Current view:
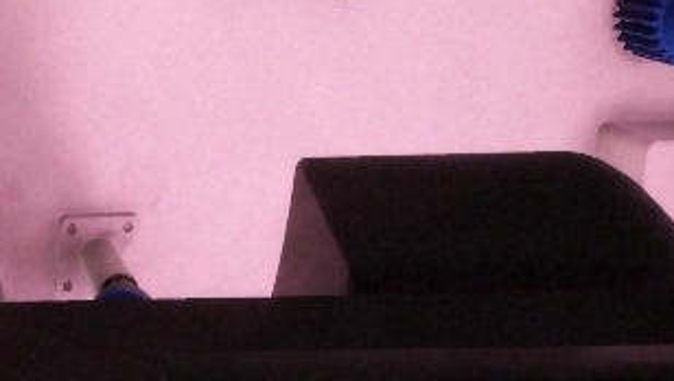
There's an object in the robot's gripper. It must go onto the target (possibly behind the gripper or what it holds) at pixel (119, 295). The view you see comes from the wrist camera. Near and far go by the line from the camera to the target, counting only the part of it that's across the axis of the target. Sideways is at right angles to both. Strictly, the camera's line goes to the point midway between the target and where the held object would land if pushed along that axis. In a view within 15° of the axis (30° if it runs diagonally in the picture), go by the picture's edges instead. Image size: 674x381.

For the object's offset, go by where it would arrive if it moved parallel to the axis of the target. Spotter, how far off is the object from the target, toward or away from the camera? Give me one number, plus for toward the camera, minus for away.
-3.4 mm
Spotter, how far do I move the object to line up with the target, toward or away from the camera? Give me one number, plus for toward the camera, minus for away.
+3.4 mm
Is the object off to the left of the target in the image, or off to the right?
It's off to the left.
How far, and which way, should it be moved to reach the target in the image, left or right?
1.8 mm right
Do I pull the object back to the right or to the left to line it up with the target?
right
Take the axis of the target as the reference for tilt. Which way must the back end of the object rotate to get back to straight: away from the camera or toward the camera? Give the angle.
Away from the camera, 15°
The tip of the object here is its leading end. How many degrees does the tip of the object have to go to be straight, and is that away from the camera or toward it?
15°, toward the camera
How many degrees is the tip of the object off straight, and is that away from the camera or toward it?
15°, away from the camera
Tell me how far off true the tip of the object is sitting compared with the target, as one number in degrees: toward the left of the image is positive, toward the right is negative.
-10°
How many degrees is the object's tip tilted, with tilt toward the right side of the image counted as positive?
10°
